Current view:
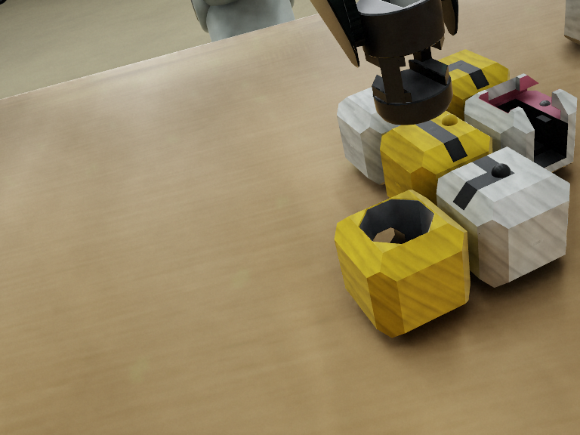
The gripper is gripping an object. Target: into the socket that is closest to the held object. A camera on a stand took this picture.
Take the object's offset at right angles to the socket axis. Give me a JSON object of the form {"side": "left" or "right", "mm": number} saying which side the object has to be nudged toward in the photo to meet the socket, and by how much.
{"side": "left", "mm": 7.7}

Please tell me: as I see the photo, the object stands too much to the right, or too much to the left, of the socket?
Too much to the right

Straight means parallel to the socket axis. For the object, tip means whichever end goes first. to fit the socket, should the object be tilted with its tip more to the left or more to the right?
left

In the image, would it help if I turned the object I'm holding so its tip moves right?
No

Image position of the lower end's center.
(415, 108)

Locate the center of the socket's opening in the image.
(396, 220)

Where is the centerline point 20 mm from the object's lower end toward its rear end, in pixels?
(400, 22)

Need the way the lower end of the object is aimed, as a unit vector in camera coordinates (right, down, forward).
[0.27, 0.78, 0.57]

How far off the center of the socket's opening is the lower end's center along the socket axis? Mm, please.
30.4 mm

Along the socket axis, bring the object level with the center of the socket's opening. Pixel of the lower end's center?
(426, 215)

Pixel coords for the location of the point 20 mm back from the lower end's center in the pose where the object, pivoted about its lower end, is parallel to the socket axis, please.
(405, 21)
